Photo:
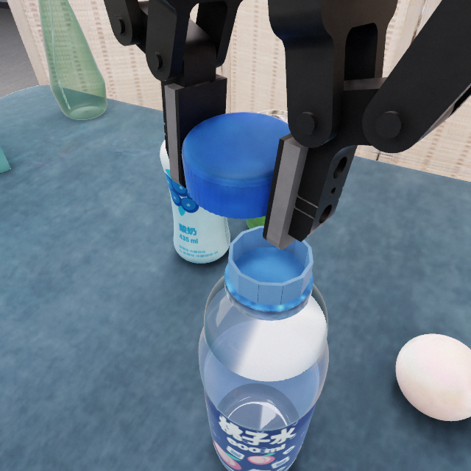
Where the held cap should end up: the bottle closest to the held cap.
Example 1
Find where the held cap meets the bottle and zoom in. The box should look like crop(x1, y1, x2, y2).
crop(120, 50, 390, 320)
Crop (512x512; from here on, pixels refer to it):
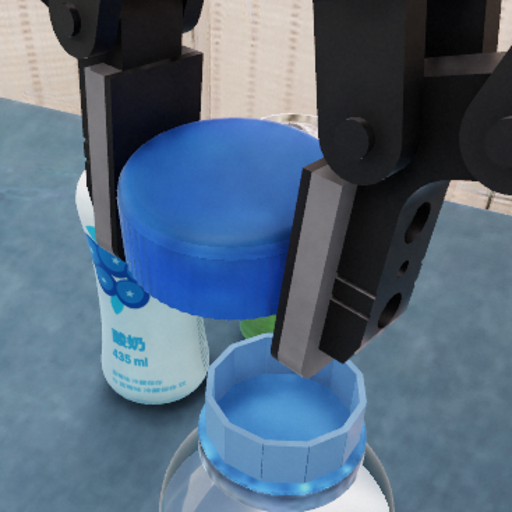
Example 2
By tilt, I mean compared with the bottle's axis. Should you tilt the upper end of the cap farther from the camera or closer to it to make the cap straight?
farther
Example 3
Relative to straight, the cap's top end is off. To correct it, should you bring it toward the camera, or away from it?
away
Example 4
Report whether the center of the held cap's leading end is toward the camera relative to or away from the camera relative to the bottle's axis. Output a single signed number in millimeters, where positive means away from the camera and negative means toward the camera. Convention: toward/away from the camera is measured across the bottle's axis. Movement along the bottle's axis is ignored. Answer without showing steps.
+3.5
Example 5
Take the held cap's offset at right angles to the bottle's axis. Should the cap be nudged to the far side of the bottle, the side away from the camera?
No
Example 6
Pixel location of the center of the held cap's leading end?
x=233, y=244
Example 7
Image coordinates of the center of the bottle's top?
x=285, y=384
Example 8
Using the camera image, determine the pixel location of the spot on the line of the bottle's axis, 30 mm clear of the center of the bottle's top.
x=295, y=269
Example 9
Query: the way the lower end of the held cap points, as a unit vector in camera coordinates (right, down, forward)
[0.02, 0.67, 0.74]
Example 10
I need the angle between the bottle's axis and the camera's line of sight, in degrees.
45°
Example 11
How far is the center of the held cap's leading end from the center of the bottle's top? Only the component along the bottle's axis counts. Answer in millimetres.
32.5 mm
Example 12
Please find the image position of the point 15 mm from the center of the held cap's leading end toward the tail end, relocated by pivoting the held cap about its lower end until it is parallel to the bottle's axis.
x=234, y=169
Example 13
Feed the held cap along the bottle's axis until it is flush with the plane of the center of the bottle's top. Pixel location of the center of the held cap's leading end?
x=231, y=370
